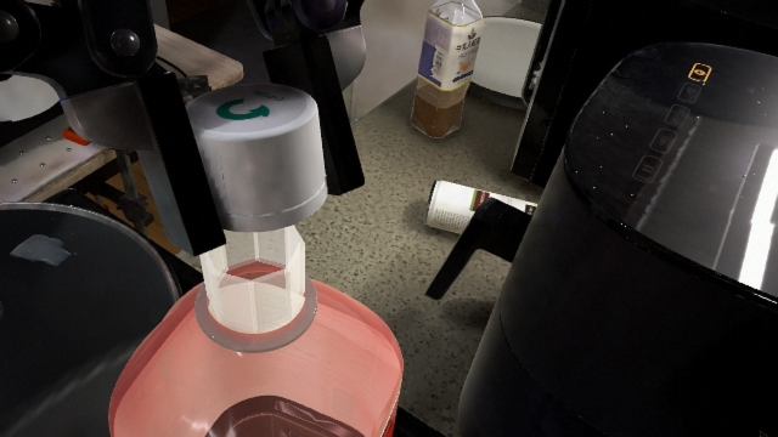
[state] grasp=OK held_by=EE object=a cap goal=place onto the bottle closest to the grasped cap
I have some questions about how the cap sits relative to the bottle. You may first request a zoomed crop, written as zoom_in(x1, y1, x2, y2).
zoom_in(130, 90, 430, 390)
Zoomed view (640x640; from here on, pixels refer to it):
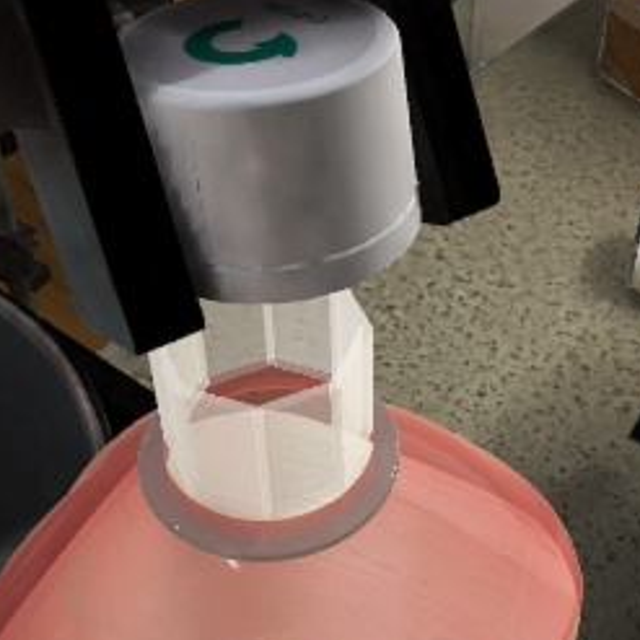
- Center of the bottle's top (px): (259, 330)
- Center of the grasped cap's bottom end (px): (280, 225)
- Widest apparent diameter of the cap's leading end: 286 px
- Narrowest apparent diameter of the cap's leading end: 144 px
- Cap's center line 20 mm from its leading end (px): (255, 63)
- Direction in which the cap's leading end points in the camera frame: [0.01, 0.83, 0.56]
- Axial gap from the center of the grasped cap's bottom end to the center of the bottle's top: 13.8 mm
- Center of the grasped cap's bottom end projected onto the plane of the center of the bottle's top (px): (285, 310)
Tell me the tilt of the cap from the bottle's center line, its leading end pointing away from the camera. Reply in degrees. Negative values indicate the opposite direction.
-11
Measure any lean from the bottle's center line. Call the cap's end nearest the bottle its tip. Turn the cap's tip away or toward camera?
away
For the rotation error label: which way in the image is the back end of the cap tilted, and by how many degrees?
Left, 5°
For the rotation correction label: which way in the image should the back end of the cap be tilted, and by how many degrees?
Right, 5°
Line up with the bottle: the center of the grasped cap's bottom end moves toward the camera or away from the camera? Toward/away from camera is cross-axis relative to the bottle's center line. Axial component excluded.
Toward
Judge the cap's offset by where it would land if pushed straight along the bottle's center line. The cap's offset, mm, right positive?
3.2 mm
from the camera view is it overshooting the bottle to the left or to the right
to the right
